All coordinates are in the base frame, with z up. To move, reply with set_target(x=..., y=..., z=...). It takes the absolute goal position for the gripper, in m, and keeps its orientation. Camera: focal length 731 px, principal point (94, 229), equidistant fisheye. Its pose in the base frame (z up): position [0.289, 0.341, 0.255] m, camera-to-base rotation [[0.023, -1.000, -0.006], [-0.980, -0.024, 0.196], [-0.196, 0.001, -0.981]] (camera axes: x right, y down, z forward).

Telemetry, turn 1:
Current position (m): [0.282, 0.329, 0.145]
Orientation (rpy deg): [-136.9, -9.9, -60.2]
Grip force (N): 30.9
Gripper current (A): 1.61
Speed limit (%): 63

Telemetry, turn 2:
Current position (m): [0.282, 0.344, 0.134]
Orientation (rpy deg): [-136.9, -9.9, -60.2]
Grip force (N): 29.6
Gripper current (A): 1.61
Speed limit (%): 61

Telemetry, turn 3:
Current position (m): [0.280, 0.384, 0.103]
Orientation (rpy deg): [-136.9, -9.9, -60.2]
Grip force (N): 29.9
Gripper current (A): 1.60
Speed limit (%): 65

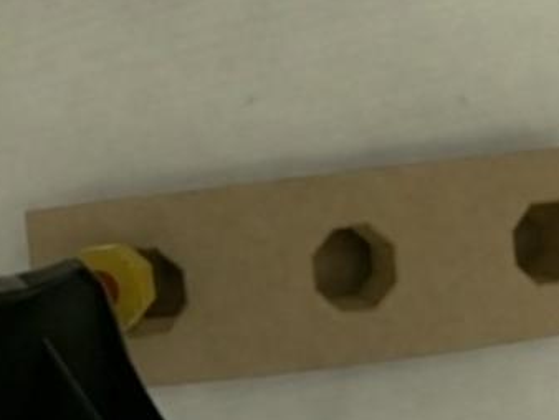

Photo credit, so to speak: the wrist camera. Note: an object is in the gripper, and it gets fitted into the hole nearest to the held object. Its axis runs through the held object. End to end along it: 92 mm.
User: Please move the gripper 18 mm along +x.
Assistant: set_target(x=0.298, y=0.384, z=0.103)
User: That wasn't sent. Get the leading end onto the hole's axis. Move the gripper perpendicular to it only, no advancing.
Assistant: set_target(x=0.275, y=0.382, z=0.103)
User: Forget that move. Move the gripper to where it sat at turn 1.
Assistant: set_target(x=0.282, y=0.329, z=0.145)
